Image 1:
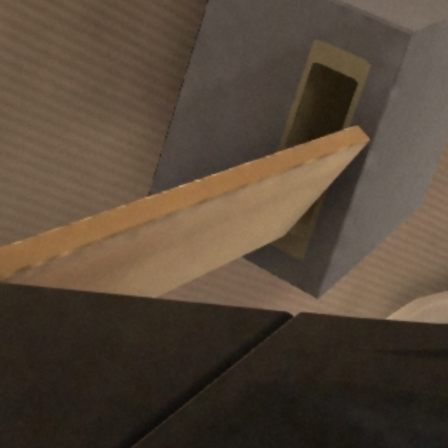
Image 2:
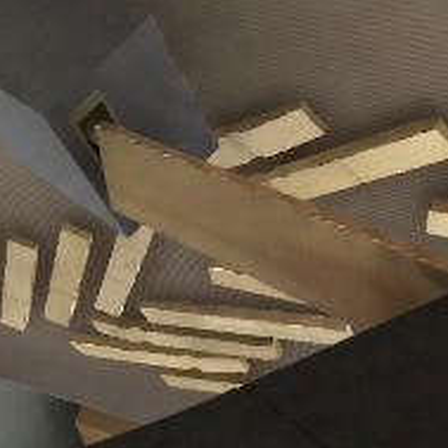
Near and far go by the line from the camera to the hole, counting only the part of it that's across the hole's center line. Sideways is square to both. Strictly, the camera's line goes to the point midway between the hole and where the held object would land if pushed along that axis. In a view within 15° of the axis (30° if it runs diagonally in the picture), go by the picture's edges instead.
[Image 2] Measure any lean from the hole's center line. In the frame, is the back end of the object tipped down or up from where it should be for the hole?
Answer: up
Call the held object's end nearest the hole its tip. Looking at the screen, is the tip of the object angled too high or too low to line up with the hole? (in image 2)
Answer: Too low
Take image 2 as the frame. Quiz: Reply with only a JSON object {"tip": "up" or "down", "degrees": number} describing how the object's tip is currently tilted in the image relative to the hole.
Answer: {"tip": "down", "degrees": 6}
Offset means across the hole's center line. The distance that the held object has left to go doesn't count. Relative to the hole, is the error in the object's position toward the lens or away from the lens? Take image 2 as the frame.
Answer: Toward the lens
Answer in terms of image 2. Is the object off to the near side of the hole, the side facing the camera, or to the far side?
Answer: near
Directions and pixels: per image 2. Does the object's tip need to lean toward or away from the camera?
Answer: It needs to lean away from the camera.
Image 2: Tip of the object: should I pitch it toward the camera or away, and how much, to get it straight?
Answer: Away, 2°
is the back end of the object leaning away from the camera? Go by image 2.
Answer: yes
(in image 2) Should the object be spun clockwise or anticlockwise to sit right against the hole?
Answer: anticlockwise
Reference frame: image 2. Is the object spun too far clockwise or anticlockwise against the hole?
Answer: clockwise
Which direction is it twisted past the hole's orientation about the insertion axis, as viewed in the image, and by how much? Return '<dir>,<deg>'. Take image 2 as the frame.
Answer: clockwise,21
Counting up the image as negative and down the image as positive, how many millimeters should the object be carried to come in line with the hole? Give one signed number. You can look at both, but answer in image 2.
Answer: -3.0 mm
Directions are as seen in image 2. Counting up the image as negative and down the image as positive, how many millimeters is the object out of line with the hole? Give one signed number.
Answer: +3.0 mm
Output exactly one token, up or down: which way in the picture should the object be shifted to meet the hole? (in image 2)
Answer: up
